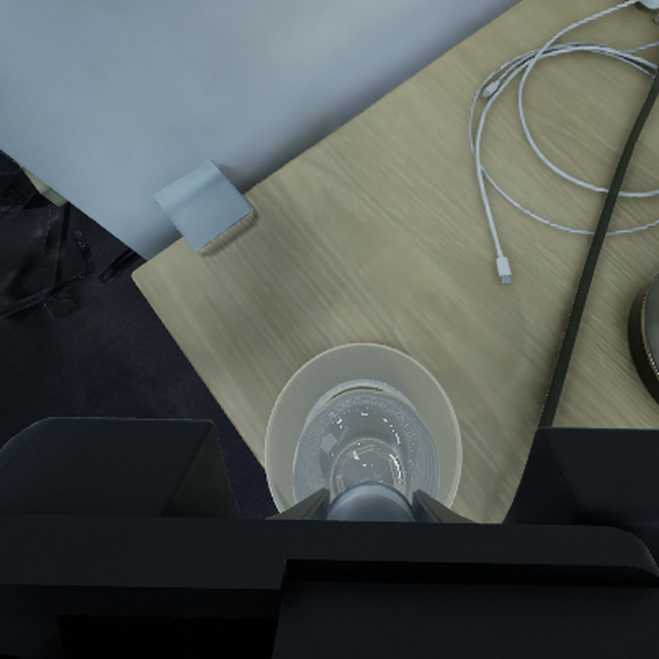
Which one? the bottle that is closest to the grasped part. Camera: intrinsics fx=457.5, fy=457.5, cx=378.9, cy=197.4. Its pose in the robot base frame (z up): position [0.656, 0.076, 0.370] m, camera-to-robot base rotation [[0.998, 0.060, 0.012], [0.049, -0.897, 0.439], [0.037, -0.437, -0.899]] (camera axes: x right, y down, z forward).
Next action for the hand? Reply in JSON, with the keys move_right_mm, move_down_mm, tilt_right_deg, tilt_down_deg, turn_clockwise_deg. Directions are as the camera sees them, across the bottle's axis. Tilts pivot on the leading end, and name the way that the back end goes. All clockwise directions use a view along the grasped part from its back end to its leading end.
{"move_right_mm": -0.3, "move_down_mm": -11.5, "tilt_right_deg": 1, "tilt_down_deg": -5, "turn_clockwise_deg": 0}
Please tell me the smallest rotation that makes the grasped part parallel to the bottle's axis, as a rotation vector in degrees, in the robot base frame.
[-5, 1, 0]
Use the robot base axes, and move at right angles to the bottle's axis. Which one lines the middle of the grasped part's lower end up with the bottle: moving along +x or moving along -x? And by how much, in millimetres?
1 mm -x
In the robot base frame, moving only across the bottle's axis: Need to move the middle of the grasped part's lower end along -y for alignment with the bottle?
No
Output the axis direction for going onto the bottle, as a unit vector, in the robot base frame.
[0.00, 0.00, -1.00]
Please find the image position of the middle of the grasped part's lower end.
(370, 538)
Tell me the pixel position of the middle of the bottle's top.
(368, 482)
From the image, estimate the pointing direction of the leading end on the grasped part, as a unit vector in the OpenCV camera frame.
[-0.01, 0.36, 0.93]
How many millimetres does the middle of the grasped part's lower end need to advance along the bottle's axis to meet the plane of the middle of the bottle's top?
Hard to tell when looking along the axis: probably 9 to 28 mm. A look from the side would help.
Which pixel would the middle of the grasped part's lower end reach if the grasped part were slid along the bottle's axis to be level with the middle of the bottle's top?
(369, 524)
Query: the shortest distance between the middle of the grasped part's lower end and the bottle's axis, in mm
12
